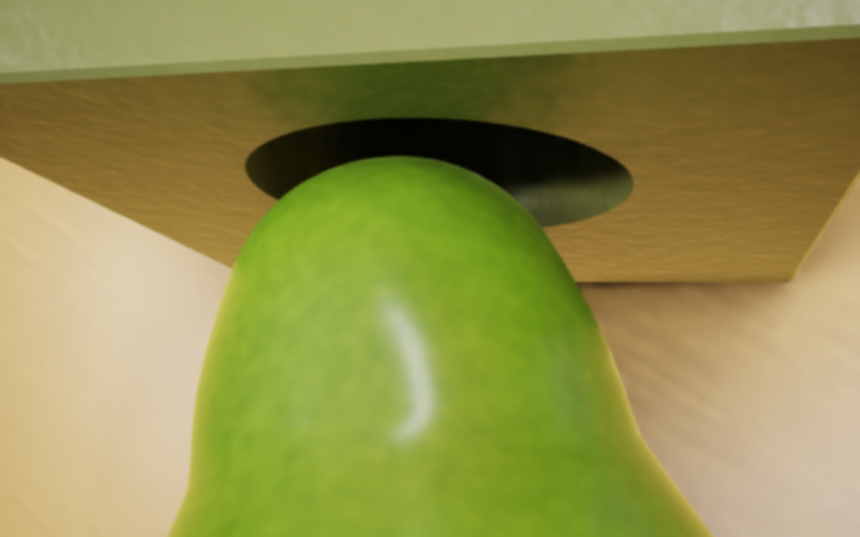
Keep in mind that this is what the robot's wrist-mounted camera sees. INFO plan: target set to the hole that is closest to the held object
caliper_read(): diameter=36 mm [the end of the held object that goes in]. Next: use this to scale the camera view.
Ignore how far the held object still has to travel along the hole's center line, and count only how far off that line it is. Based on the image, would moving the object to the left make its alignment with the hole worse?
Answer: Yes
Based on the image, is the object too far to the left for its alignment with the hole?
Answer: Yes
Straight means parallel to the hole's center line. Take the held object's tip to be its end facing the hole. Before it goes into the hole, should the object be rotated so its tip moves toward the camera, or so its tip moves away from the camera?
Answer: It should be rotated so its tip moves toward the camera.
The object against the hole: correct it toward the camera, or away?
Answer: away
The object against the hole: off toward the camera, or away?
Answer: toward the camera
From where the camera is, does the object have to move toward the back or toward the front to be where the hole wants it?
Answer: back
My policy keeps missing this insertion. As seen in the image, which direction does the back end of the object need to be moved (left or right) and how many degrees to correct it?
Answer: Left, 10 degrees
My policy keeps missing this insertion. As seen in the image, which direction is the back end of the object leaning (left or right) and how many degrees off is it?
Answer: Right, 10 degrees
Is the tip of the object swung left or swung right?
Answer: It's swung left.
